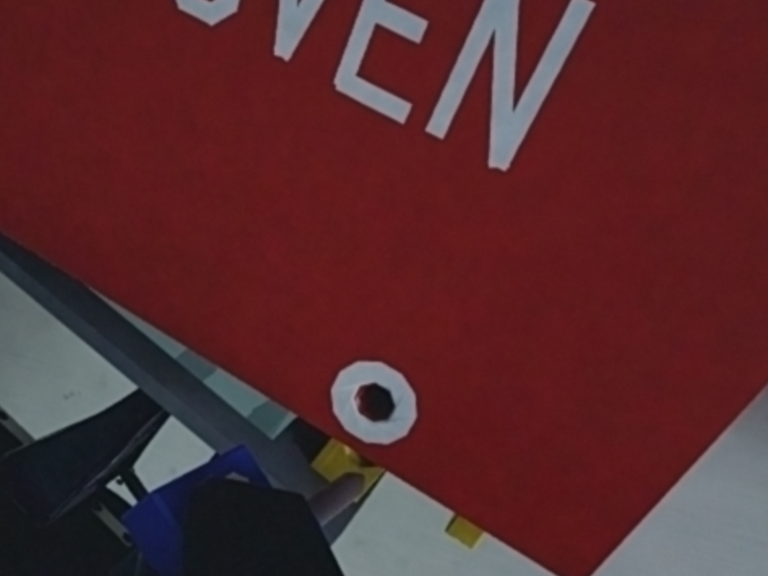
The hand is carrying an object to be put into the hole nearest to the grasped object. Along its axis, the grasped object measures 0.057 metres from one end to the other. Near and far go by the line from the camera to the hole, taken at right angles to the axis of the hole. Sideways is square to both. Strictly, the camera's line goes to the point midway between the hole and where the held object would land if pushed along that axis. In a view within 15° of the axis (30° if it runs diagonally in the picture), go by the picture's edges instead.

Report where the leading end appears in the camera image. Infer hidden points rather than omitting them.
[361, 477]
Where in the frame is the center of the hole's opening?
[373, 403]
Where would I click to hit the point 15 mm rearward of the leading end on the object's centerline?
[327, 502]
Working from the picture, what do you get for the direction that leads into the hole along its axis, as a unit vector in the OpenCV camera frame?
[0.44, -0.43, 0.79]
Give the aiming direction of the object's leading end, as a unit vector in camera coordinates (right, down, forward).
[0.54, -0.30, 0.79]
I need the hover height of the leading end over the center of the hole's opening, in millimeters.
12.9 mm
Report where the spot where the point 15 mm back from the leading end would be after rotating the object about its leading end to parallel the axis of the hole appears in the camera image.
[334, 512]
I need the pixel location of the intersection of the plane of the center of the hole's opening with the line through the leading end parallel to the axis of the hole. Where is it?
[381, 451]
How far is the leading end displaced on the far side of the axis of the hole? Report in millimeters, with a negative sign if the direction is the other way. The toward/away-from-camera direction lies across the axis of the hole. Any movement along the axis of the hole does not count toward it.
8.6
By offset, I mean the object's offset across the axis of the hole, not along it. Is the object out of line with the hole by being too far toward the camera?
No
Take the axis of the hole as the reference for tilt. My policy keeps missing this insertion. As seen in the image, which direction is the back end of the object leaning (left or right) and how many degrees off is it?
Left, 9 degrees
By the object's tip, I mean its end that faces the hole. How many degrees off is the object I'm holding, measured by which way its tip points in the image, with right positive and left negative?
9°
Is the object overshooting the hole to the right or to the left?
right
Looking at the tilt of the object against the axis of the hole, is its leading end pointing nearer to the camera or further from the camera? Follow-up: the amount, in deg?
further, 2 deg
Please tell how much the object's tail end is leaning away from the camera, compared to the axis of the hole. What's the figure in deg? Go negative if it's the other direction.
-2
